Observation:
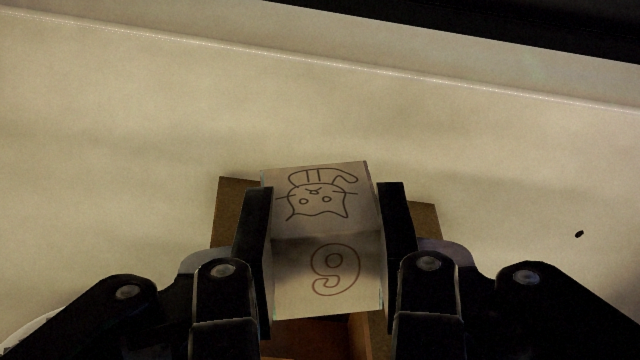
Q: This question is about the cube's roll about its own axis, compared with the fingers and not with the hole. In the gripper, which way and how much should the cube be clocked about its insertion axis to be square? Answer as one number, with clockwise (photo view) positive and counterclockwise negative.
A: 5°
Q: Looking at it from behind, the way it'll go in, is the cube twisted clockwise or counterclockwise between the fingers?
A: counterclockwise
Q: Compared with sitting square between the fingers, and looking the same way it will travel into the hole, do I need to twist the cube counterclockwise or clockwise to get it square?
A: clockwise
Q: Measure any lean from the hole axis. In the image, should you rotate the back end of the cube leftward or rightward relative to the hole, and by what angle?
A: Rightward, 13°
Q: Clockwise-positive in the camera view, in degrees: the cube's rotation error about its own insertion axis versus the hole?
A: -4°
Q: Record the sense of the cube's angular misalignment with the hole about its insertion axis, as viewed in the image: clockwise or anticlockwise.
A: anticlockwise
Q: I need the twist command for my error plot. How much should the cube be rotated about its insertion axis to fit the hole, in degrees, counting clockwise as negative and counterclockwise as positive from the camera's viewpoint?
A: -4°
